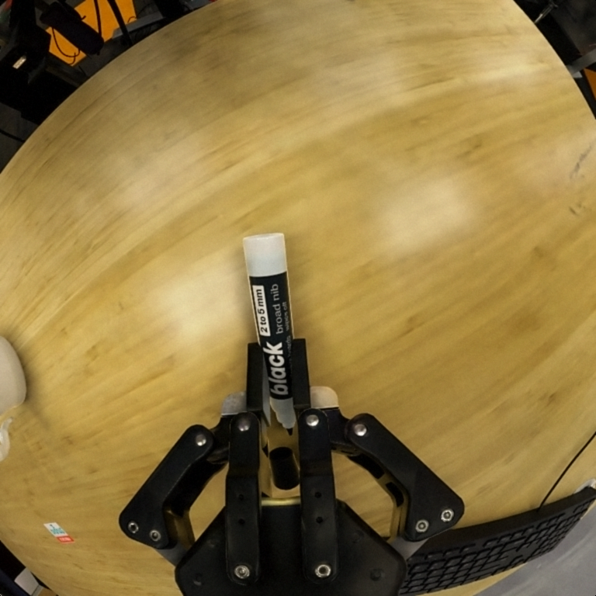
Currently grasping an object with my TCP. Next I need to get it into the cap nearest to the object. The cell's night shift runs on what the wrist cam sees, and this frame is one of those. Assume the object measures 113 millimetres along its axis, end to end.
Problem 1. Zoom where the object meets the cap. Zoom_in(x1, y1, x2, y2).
zoom_in(250, 380, 350, 480)
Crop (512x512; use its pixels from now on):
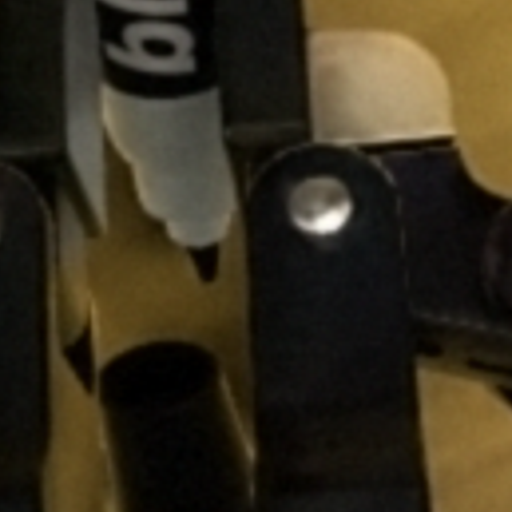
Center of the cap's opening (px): (157, 376)
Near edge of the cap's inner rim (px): (163, 408)
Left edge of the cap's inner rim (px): (103, 387)
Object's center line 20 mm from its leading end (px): (186, 144)
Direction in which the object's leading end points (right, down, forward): [0.09, 0.95, 0.30]
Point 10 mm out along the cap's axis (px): (141, 311)
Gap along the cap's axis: 13.7 mm
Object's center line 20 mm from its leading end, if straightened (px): (175, 127)
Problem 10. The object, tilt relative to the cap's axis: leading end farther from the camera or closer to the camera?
Farther
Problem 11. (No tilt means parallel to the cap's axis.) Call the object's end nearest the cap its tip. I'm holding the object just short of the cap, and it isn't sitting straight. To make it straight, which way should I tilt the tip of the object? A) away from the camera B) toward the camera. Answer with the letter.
B
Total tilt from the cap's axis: 11 degrees
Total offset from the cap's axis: 8.4 mm
